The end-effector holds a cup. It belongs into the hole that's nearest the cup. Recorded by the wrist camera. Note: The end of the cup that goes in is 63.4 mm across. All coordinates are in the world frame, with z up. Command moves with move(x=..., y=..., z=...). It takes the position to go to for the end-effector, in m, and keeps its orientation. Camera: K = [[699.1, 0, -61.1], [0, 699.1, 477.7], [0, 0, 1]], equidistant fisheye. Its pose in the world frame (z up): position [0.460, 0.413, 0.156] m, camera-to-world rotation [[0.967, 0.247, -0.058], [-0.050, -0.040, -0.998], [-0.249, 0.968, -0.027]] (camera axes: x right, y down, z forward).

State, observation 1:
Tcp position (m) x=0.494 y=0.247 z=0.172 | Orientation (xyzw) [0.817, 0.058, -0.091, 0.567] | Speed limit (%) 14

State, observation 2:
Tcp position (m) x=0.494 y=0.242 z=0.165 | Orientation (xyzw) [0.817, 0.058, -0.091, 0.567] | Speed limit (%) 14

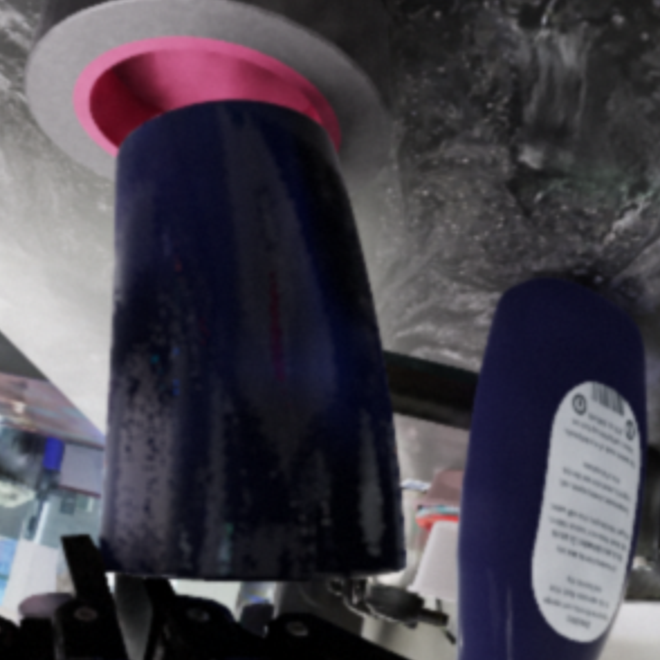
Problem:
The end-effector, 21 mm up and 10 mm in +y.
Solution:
move(x=0.494, y=0.252, z=0.186)
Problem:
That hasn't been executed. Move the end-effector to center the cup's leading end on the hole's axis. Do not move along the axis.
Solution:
move(x=0.488, y=0.239, z=0.165)
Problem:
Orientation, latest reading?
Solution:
[0.817, 0.058, -0.091, 0.567]
